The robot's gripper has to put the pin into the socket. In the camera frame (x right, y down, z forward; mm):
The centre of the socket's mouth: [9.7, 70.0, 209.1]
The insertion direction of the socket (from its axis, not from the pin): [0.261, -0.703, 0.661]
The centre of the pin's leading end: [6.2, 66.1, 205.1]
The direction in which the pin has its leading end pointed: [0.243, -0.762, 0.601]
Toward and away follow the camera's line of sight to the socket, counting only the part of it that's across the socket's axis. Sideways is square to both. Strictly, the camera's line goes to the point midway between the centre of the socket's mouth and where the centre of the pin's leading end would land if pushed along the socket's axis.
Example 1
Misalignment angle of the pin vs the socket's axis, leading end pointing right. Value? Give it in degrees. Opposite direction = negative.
-1
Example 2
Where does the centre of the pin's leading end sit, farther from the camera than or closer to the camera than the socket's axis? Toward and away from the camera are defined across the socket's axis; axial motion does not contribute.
Closer
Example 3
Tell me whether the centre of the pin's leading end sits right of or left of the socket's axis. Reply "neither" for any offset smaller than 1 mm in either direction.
Left
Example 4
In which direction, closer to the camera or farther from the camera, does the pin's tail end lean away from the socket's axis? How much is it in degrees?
5 degrees farther
